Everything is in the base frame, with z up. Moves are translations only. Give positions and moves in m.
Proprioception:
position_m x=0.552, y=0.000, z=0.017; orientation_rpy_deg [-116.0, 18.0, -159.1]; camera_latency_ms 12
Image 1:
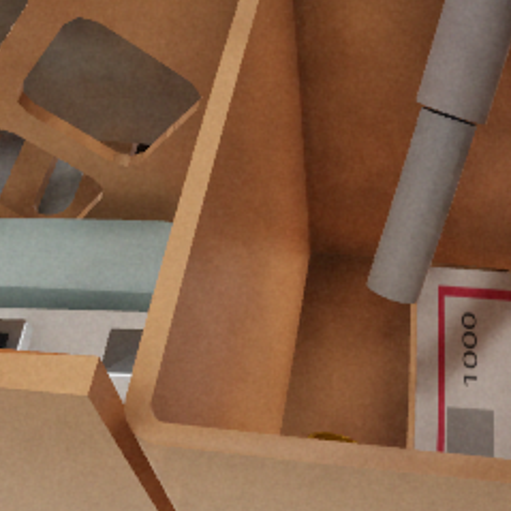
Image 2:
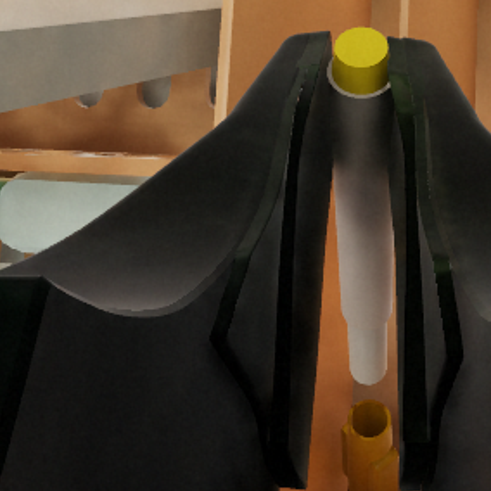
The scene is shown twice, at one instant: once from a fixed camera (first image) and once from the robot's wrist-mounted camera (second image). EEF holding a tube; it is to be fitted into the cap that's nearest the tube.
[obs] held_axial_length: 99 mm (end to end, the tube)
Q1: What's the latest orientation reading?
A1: [-116.0, 18.0, -159.1]
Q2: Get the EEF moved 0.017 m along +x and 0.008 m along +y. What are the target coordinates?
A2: x=0.569, y=0.008, z=0.017
